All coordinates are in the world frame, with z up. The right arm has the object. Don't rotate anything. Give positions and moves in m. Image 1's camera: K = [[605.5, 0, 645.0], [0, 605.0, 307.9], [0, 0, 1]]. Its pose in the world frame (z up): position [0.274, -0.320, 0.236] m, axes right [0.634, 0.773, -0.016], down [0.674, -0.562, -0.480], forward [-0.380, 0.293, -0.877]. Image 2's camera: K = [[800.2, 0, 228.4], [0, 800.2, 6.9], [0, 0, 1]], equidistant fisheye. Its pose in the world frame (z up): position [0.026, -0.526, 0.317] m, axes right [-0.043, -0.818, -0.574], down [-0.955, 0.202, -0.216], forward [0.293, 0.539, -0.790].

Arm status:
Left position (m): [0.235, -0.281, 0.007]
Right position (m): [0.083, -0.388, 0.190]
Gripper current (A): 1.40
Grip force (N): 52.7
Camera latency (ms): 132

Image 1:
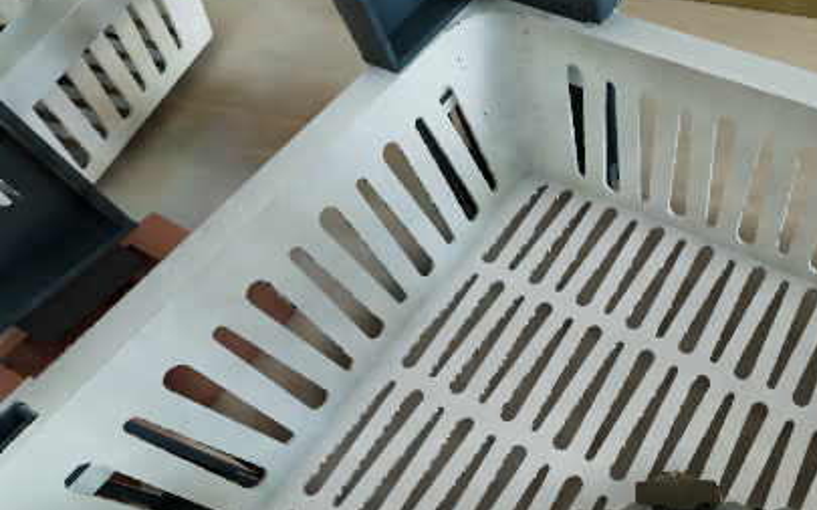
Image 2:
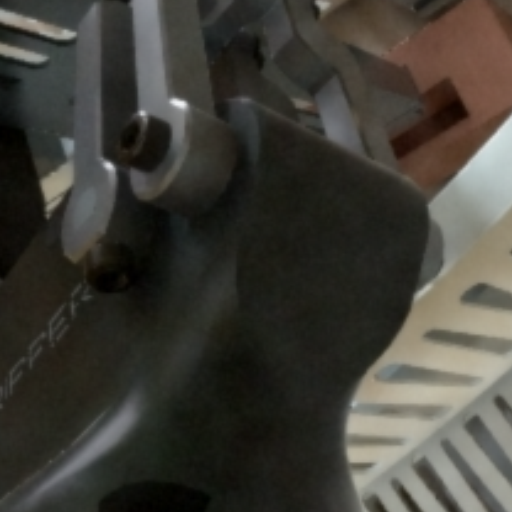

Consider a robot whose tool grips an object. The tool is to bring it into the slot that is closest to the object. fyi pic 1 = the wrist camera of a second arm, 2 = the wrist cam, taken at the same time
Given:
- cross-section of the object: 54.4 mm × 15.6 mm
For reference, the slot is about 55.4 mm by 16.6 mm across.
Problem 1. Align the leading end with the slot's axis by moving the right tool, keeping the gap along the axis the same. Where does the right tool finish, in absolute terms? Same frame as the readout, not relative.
[0.081, -0.394, 0.190]
